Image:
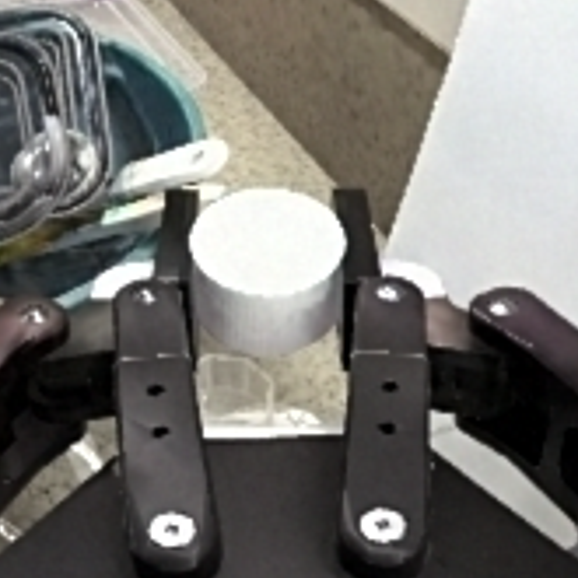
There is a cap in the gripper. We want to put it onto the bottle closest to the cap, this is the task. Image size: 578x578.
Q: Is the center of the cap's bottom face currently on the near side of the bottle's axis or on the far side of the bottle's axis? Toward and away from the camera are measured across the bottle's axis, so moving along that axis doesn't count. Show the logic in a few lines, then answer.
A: Lower end at [267, 298], bottle at [222, 393]
Gap along the axis ≈ 34.6 mm
Pushed straight on, it lands at [263, 402]
Its miss has a component of 8.0 px to the near side
Scale that way ≈ 3.39 px/mm
Offset = 8.0 / 3.39 = 2.4 mm
Final answer: near side
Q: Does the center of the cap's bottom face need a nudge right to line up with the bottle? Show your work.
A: Lower end at [267, 298], bottle at [222, 393]
Gap along the axis ≈ 34.6 mm
Pushed straight on, it lands at [263, 402]
Its miss has a component of 40.5 px right
Scale that way ≈ 4.38 px/mm
Offset = 40.5 / 4.38 = 9.2 mm
Final answer: no
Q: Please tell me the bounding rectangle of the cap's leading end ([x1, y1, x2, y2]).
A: [192, 246, 342, 355]
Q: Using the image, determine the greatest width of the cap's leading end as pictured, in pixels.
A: 149
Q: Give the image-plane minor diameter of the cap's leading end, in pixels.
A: 109
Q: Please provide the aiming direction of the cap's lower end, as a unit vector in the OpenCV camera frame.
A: [-0.07, 0.83, 0.56]
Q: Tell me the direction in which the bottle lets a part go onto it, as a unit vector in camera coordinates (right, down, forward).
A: [-0.10, 0.84, 0.53]
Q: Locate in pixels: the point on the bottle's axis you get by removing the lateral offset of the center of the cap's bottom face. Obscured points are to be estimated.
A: [222, 288]
